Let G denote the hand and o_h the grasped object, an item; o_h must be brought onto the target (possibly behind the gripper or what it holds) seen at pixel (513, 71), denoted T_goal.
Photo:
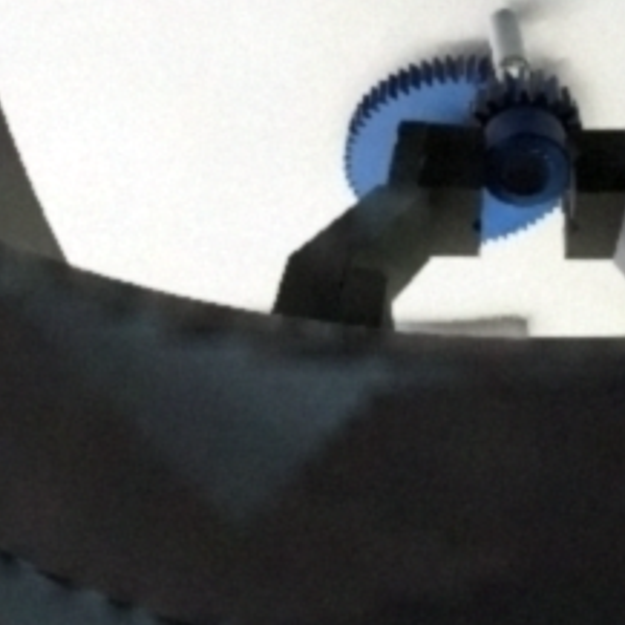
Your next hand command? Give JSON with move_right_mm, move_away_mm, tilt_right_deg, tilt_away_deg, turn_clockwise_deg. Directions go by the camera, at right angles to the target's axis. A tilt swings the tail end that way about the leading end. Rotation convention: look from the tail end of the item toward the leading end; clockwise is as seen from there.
{"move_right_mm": 0.0, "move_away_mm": 2.1, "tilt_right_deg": 3, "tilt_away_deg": 12, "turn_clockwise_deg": 0}
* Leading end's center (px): [522, 117]
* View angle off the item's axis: 27 deg
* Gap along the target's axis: 18.9 mm
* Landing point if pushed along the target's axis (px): [511, 64]
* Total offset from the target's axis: 2.1 mm
